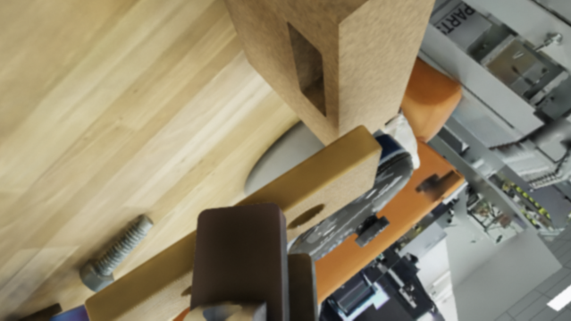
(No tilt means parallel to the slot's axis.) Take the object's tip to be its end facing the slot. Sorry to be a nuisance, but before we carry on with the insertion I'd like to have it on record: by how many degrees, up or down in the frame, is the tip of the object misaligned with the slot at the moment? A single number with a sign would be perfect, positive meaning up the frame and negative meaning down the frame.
-7°
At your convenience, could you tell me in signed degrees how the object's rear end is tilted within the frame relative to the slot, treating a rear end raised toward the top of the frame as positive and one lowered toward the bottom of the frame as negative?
+7°
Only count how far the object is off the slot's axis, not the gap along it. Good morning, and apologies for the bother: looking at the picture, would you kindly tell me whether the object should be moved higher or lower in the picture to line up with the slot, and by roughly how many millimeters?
Higher, by 31.3 mm
